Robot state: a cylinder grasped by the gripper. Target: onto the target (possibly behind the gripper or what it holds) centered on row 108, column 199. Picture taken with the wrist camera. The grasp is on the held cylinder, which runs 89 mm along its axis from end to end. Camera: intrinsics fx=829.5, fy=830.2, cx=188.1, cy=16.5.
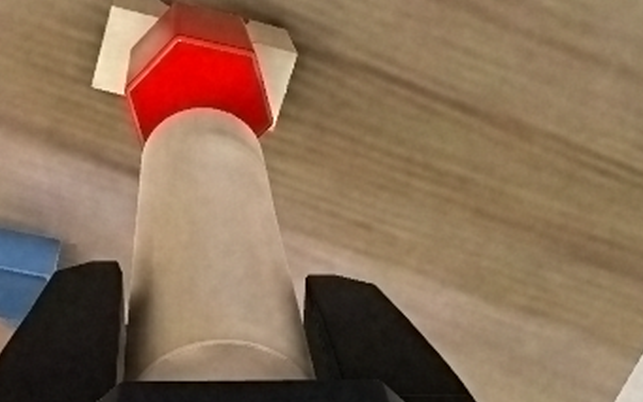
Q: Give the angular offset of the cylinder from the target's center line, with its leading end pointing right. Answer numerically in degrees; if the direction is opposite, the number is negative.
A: 0
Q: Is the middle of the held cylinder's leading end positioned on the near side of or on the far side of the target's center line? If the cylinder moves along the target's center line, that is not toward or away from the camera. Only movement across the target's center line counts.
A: far side
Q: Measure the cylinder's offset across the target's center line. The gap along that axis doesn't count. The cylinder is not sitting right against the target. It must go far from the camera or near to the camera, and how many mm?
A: Near to the camera, by 4 mm.
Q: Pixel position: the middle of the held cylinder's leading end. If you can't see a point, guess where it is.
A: (202, 162)
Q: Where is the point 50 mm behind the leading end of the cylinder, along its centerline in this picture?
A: (213, 278)
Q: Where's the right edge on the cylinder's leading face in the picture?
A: (262, 157)
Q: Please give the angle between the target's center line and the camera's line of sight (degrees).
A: 21 degrees
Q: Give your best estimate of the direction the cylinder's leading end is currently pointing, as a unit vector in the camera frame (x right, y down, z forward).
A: [-0.02, -0.26, 0.96]
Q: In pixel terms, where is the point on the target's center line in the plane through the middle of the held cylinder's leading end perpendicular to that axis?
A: (202, 145)
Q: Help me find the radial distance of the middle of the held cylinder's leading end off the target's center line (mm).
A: 4 mm
